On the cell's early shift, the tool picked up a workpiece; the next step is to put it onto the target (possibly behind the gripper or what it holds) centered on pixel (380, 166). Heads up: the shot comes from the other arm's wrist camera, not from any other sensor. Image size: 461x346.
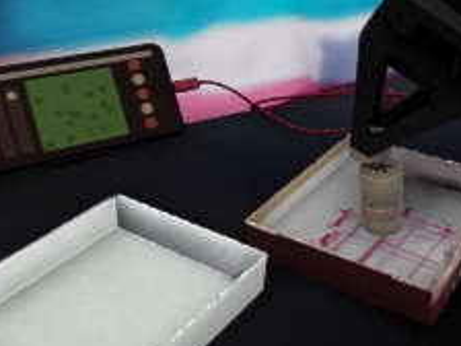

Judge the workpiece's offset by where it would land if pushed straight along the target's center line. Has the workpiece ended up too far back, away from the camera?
Yes

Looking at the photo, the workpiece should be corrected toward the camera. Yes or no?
Yes

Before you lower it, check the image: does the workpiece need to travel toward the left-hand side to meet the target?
No
